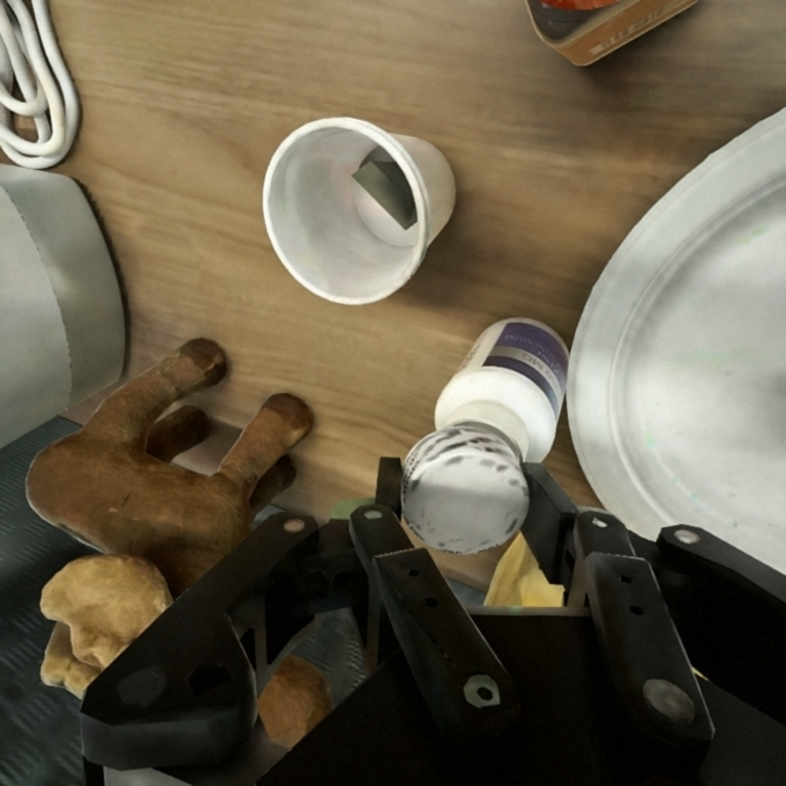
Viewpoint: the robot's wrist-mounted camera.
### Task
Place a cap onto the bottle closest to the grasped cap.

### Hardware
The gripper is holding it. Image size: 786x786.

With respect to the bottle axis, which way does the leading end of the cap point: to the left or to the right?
left
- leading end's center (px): (459,474)
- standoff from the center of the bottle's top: 11 mm

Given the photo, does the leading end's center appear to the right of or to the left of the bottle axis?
left

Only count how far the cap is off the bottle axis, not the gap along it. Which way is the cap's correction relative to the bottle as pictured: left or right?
Right
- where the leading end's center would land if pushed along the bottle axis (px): (468,456)
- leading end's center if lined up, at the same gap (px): (469,475)

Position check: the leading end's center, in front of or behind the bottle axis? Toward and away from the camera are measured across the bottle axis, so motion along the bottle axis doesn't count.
behind

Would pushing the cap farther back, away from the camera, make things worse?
Yes

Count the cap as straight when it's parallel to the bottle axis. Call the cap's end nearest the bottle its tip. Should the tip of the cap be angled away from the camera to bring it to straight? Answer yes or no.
no
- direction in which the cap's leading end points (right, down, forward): [0.00, -0.40, 0.92]
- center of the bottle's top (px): (478,456)
